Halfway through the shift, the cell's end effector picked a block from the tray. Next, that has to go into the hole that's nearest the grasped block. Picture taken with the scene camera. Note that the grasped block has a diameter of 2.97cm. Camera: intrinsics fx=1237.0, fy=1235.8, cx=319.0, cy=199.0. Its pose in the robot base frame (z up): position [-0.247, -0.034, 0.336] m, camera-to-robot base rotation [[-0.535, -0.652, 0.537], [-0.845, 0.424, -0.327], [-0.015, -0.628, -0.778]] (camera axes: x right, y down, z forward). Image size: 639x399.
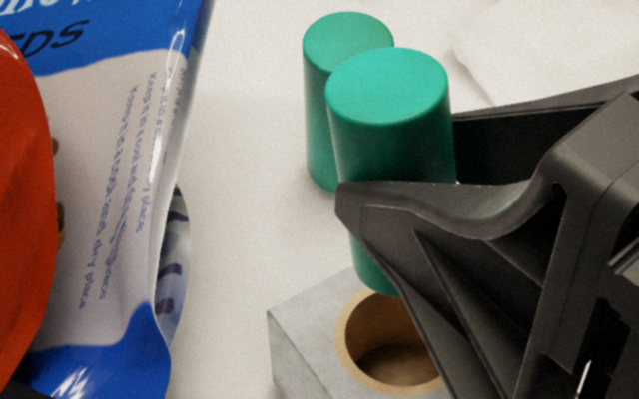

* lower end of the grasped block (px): (407, 258)
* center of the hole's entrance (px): (402, 335)
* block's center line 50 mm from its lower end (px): (389, 115)
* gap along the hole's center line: 27 mm
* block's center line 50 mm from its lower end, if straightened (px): (416, 134)
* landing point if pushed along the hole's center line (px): (403, 314)

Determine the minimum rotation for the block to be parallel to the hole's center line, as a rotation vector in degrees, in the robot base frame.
[2, -11, 0]

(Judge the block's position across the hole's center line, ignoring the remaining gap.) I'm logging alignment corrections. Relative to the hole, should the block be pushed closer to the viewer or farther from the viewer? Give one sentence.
It should be pushed closer to the viewer.

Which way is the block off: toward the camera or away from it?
Away from the camera, 7 mm.

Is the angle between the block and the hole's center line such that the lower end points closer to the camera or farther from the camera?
closer

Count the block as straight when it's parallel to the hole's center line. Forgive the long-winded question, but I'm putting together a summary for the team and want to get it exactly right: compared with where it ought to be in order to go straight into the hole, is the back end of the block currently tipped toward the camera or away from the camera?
Away

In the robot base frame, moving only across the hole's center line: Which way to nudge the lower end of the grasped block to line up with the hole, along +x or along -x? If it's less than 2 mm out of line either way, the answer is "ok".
-x

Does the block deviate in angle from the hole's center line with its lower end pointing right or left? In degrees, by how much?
right, 8°

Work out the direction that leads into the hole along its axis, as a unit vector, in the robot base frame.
[0.00, 0.00, -1.00]

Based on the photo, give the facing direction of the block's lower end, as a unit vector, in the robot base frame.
[-0.18, -0.03, -0.98]
